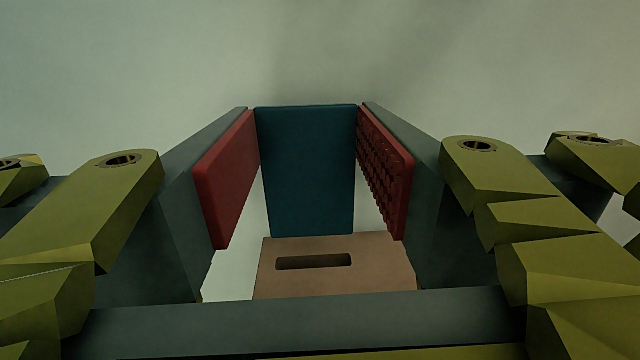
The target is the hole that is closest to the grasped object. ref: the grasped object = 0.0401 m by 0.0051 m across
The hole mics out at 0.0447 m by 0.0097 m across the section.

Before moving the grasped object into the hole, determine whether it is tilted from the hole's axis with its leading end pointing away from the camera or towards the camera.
towards
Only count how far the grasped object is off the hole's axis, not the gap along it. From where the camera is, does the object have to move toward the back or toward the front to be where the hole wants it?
back
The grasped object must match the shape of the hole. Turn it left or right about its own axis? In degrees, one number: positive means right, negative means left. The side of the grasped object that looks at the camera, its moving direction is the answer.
0
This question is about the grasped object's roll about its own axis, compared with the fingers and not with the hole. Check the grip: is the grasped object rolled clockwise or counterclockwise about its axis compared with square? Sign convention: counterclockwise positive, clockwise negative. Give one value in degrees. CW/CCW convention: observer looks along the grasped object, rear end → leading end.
0
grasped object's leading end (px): [312, 234]
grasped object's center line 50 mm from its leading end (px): [306, 135]
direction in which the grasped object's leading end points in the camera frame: [0.03, 0.89, 0.45]
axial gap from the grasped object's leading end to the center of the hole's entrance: 31.8 mm
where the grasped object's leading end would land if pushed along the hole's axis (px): [314, 276]
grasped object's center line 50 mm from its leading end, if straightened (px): [306, 140]
